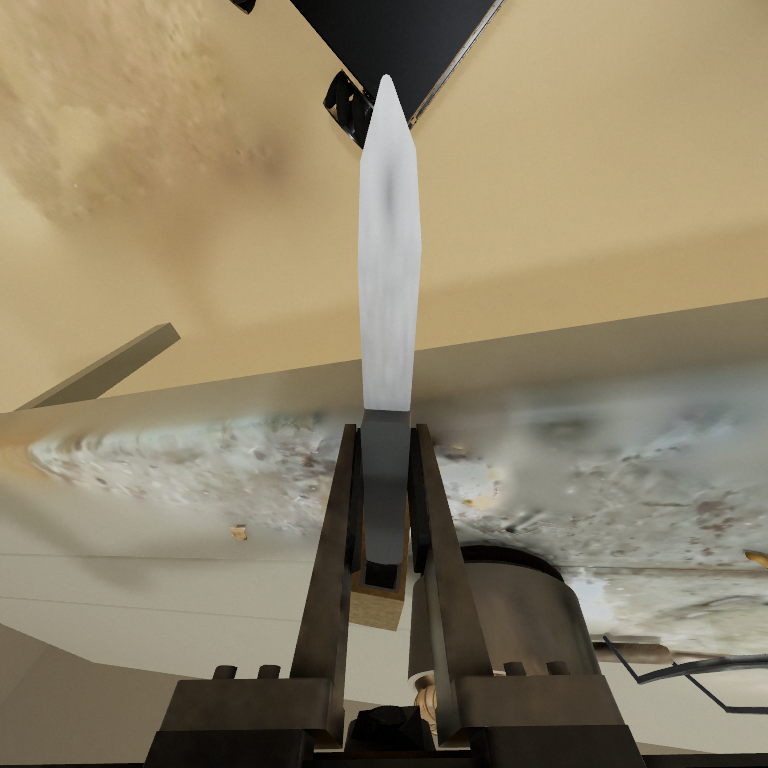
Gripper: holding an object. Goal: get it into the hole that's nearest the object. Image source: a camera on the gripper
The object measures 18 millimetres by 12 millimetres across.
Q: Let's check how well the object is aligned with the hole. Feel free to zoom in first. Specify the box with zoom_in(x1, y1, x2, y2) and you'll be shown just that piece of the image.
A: zoom_in(290, 480, 460, 650)
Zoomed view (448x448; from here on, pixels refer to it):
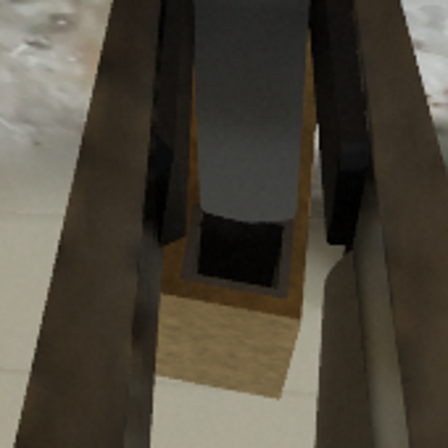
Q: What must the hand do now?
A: Tilt the object's back end 4° right, pivoting on its leading end. Turn it 3° clockwise, as seen from its back end. Move the object 1 mm left and 3 mm away from the camera. Then push it straight in.
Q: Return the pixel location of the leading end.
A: (250, 190)
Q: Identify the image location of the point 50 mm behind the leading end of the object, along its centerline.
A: (252, 39)
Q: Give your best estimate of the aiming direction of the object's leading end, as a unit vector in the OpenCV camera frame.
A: [0.00, 0.80, 0.60]
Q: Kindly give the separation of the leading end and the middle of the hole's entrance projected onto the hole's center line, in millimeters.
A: 34 mm
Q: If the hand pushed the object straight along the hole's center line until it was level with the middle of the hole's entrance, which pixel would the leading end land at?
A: (239, 263)
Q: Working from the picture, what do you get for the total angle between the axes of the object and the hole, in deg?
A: 4°
